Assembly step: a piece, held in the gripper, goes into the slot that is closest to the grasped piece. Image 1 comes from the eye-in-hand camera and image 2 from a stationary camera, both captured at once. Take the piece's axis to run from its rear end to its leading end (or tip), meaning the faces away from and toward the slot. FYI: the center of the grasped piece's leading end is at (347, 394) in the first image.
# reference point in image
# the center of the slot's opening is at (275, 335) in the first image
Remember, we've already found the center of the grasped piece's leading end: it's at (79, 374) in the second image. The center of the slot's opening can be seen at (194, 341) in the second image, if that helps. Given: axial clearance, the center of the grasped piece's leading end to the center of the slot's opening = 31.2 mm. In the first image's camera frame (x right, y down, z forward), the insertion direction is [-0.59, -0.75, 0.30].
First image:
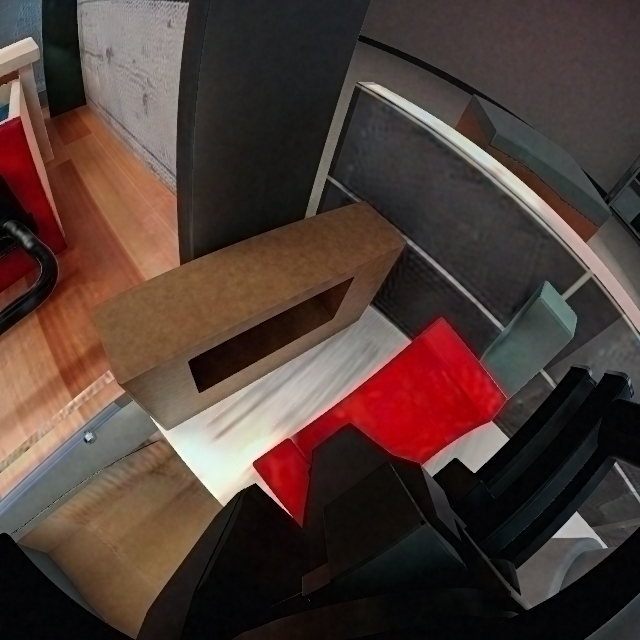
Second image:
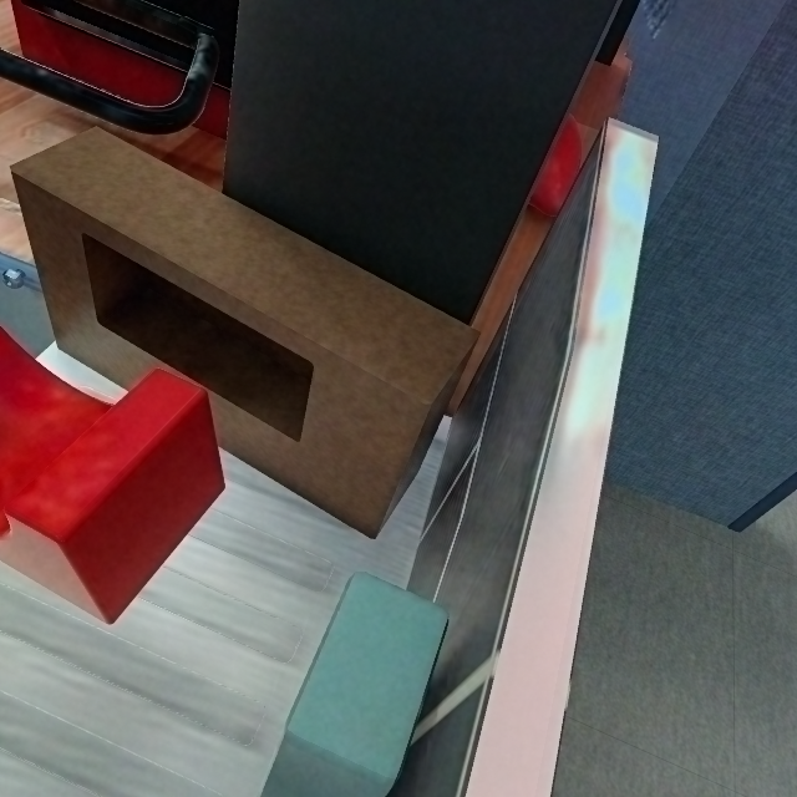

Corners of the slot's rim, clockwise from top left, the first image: (187, 361), (355, 275), (333, 318), (199, 393)
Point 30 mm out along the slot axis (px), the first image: (328, 408)
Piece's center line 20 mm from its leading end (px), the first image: (393, 451)
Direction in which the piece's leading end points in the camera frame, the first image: [-0.61, -0.75, 0.25]
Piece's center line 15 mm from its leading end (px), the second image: (12, 431)
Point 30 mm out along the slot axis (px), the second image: (96, 424)
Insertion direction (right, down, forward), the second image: [0.46, -0.62, 0.64]
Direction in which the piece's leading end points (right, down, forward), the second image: [0.44, -0.65, 0.62]
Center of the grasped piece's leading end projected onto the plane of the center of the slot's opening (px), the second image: (194, 287)
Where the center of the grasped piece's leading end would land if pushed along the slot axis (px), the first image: (282, 308)
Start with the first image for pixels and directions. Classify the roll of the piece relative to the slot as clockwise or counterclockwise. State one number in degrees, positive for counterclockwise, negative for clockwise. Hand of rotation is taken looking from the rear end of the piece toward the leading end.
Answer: 7
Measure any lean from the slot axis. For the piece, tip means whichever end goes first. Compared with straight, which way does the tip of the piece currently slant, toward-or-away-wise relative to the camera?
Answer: Toward the camera
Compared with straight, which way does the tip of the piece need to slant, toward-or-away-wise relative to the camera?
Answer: Away from the camera
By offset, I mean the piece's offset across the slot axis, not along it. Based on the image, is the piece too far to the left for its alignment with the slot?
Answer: No
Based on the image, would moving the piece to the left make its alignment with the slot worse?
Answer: No
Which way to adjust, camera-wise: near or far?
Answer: Far.
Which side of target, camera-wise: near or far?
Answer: Near.
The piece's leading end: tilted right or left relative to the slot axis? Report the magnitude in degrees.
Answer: Left, 1 degree
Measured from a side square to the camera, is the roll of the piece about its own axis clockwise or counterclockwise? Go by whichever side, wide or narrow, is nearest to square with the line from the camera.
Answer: Clockwise
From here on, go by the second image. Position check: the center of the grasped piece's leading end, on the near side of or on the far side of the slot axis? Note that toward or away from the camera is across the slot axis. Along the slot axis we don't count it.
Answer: Near side
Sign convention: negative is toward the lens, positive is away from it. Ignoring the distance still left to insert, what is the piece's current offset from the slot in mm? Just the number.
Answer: -14.2
